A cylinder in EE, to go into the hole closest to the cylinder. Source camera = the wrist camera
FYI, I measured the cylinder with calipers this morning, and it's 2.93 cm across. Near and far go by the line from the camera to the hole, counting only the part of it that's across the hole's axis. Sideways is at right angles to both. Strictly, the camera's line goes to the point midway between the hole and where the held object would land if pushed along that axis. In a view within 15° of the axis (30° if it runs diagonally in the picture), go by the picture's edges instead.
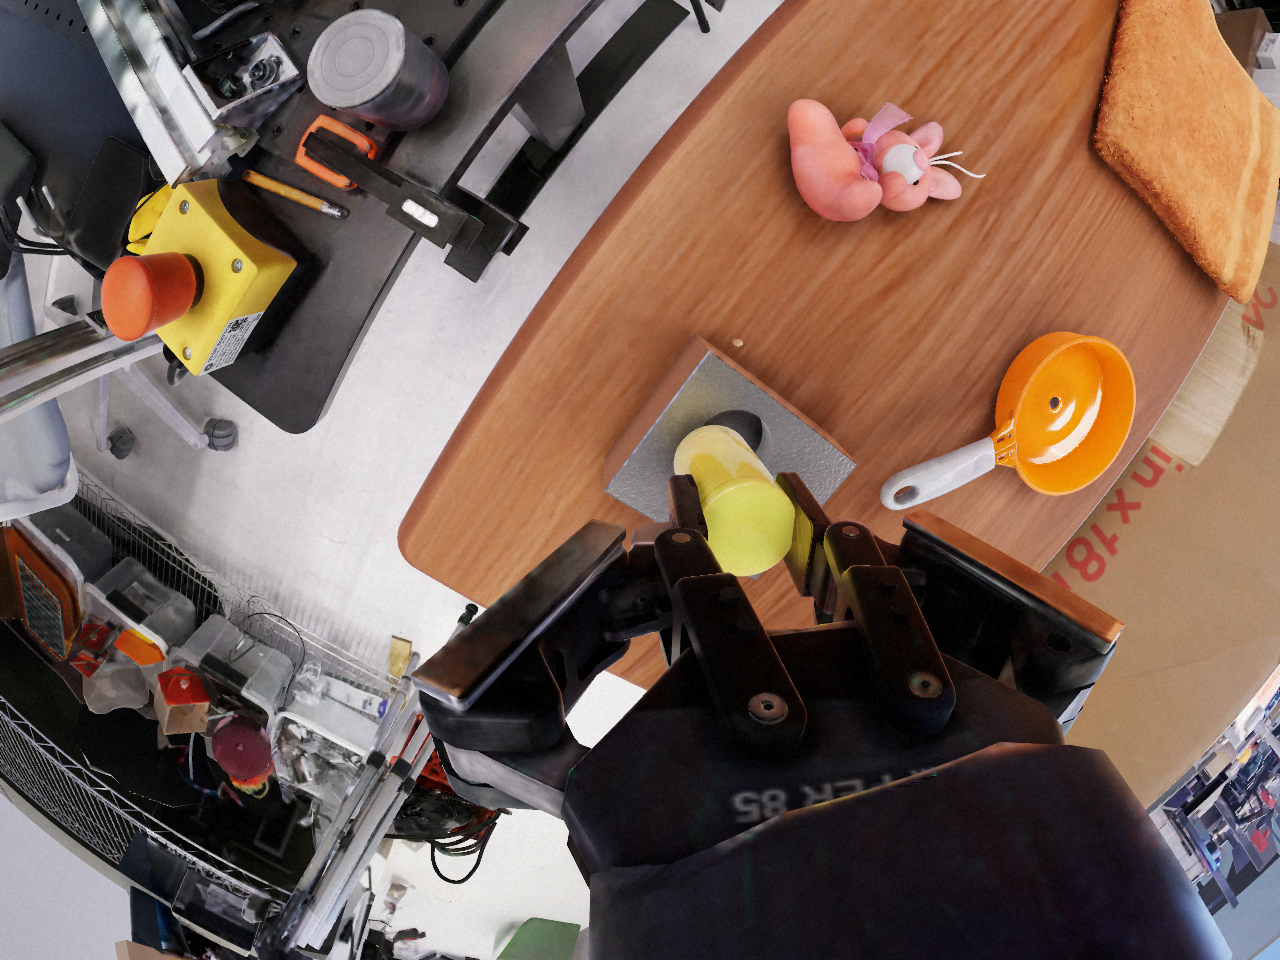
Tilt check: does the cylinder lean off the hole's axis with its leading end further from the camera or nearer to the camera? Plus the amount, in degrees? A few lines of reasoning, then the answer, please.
Leading end at (712, 462)
50 mm back along its center line: (740, 517)
If it were straight, that would be at (739, 529)
The difference has a component of 11.0 px nearer to the camera
At about 2.85 px/mm, that's 11.0 / 2.85 = 3.9 mm
Its tail end leans asin(3.9 / 50) = 4° that way, so its leading end points further from the camera
Final answer: 4° further
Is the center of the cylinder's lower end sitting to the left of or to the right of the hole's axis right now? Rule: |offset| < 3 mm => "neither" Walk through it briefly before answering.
Leading end at (712, 462), hole at (733, 448)
Gap along the axis ≈ 7.6 mm
Pushed straight in, it lands at (709, 454)
Its miss has a component of 24.5 px to the left
Scale that way ≈ 2.56 px/mm
Offset = 24.5 / 2.56 = 9.6 mm
Final answer: left
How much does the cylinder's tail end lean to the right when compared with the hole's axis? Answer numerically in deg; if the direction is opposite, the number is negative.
2
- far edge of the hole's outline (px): (748, 481)
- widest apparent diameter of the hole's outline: 81 px
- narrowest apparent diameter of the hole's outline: 73 px
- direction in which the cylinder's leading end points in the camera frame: [-0.04, -0.35, 0.94]
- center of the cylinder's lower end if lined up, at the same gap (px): (737, 456)
